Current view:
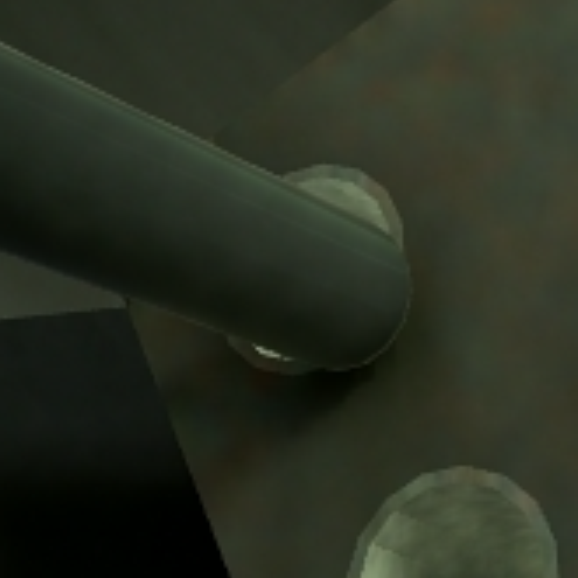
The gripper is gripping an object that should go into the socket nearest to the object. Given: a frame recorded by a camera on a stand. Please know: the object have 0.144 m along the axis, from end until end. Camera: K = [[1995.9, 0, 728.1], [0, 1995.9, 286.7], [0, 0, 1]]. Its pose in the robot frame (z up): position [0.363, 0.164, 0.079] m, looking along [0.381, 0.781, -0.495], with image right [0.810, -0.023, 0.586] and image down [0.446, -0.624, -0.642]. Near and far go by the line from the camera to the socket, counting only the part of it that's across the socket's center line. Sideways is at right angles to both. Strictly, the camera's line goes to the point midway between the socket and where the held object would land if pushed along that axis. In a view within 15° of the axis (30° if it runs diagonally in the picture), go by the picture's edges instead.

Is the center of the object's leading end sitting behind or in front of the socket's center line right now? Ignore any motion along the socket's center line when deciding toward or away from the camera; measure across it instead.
in front
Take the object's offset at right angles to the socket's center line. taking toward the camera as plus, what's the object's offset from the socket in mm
+6.5 mm
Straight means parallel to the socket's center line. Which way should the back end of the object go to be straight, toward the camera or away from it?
Toward the camera, by 3°.
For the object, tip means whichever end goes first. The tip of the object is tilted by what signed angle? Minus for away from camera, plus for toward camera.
+3°
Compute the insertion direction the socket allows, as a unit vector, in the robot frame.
[0.79, 0.46, -0.41]
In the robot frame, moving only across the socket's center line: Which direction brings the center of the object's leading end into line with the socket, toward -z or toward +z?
-z
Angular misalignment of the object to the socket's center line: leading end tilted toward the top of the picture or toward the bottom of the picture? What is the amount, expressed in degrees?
up, 5°
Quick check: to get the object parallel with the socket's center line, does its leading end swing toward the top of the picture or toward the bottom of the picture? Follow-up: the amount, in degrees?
down, 5°
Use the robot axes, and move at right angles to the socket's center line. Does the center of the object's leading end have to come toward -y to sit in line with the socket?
no
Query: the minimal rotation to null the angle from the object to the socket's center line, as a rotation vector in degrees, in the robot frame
[-3, 5, 1]
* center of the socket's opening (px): (307, 267)
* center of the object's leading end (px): (361, 302)
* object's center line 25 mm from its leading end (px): (105, 193)
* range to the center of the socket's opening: 15.0 cm
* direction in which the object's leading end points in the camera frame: [0.47, 0.27, 0.84]
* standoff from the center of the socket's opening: 0.7 mm
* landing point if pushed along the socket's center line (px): (367, 305)
